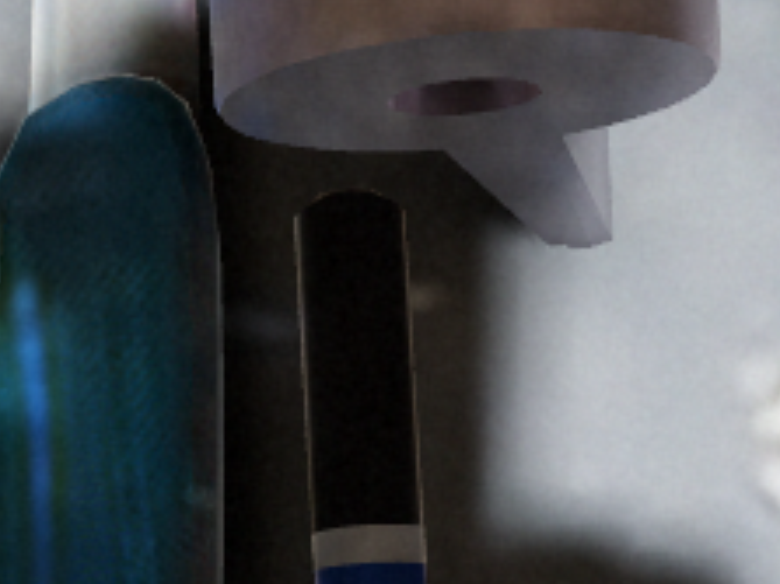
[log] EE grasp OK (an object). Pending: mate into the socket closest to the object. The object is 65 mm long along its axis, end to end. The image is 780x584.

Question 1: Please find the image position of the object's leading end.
[348, 193]
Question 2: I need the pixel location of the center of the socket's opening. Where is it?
[464, 97]
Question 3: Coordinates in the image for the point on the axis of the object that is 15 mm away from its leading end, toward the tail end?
[360, 408]
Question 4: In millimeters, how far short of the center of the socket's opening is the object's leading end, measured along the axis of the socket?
7.4 mm
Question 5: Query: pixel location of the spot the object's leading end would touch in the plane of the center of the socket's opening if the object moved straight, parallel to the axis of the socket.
[342, 85]
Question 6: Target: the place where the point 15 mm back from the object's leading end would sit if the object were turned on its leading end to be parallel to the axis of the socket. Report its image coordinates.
[359, 411]
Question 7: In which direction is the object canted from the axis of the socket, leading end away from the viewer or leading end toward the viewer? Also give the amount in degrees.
Away, 6°
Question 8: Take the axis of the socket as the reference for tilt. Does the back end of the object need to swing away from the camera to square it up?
Yes
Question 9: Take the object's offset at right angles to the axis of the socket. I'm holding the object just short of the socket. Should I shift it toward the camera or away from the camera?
I should shift it away from the camera.
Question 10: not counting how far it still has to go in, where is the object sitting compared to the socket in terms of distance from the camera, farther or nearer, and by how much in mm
nearer, 6.5 mm
